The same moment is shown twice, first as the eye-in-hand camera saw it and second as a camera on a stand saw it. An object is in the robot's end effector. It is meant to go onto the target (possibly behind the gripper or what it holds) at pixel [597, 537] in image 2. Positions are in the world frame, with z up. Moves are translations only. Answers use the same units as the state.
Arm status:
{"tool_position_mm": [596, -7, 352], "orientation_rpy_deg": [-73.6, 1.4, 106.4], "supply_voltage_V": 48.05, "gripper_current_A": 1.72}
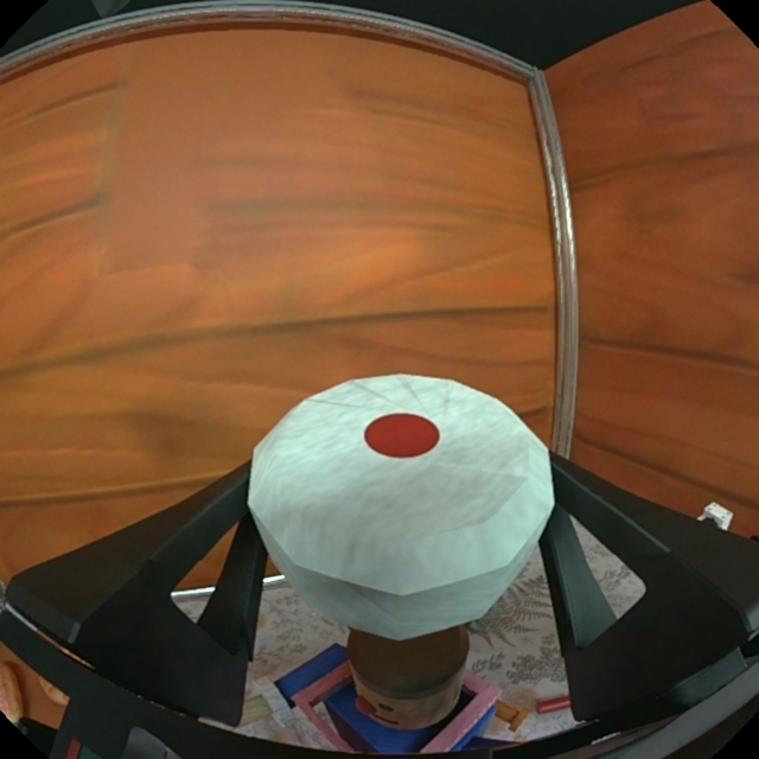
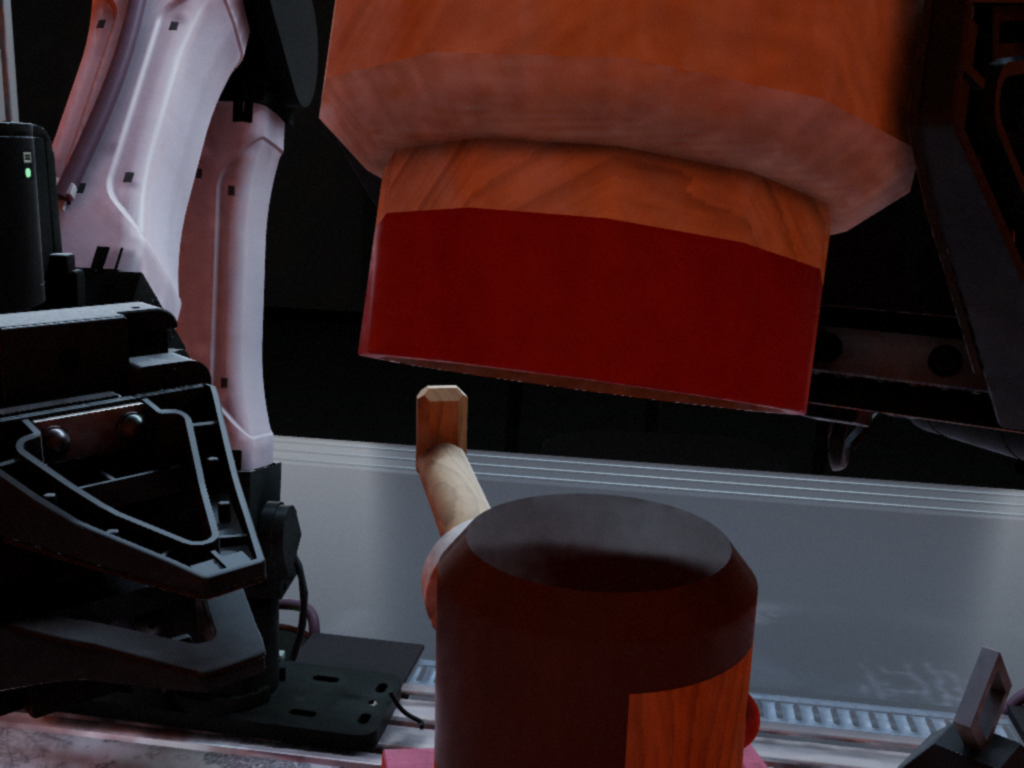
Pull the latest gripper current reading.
1.72 A
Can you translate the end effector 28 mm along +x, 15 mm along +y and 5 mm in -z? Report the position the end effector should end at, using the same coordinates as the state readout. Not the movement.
[624, 8, 347]
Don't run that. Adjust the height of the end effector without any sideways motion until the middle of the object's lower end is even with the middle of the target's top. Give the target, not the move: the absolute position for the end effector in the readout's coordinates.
[596, -7, 327]
